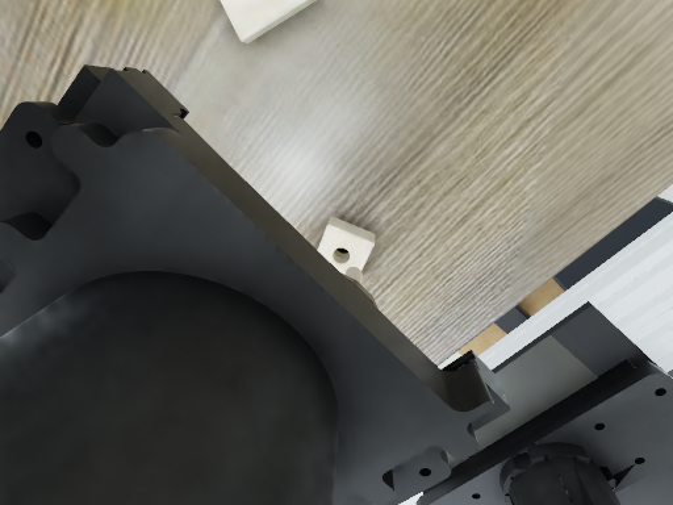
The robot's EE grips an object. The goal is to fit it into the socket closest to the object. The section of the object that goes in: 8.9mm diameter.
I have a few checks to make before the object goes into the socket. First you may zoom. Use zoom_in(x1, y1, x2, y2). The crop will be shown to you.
zoom_in(280, 210, 420, 350)
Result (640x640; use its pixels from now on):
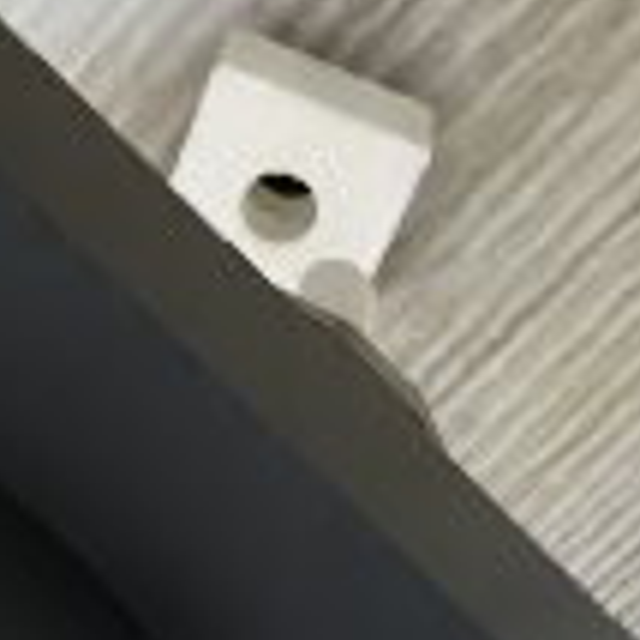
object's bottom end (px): [335, 292]
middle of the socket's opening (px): [278, 209]
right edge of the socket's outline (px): [316, 218]
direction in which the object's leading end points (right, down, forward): [0.08, -0.36, 0.93]
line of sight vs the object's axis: 25°
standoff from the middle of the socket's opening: 23.9 mm
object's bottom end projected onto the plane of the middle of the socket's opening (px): [349, 208]
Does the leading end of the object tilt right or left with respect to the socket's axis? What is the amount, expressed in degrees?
Hard to tell from this view: probably between 18° left and 25° right. I'd look again from closer, or from another side.
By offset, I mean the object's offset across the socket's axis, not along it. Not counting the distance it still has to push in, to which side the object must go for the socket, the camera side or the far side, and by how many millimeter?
To the far side, 2.3 mm.
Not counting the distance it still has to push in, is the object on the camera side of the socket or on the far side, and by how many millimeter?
On the camera side, 2.3 mm.
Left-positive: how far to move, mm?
8.7 mm
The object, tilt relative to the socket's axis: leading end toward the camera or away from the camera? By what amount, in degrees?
Unclear from this view: probably between 22° toward and 26° away. I'd look again from closer, or from another side.
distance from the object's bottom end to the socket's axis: 9.0 mm
